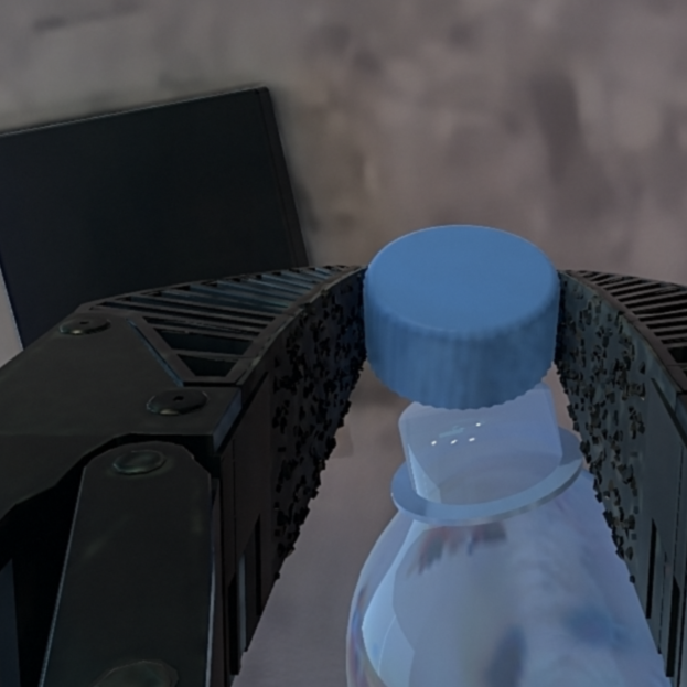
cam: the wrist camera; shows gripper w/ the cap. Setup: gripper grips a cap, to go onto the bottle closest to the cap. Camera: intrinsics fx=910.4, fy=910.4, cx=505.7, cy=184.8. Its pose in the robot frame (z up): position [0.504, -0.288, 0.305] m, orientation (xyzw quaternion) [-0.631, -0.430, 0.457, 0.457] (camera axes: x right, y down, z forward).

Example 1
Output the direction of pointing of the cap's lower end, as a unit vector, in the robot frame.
[-0.37, -0.14, -0.92]
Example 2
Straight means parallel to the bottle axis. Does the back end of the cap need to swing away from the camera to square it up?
Yes
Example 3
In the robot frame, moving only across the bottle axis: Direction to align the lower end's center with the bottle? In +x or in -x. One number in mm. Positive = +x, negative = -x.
+0.6
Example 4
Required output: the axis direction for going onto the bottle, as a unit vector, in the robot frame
[0.00, 0.00, -1.00]
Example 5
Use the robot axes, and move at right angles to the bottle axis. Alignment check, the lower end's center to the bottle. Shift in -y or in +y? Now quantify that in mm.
+y, 0.2 mm
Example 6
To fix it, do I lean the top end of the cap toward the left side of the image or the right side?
Left side
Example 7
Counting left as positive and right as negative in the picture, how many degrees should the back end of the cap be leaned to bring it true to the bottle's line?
10°
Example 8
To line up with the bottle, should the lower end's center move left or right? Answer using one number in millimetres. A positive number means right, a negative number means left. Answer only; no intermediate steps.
+0.2
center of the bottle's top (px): (475, 406)
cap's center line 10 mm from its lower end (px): (462, 293)
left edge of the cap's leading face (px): (365, 351)
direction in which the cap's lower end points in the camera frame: [-0.04, 0.87, 0.48]
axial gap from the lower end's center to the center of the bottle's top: 10.6 mm
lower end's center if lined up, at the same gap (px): (462, 345)
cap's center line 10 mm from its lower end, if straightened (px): (448, 285)
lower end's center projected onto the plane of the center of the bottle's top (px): (473, 405)
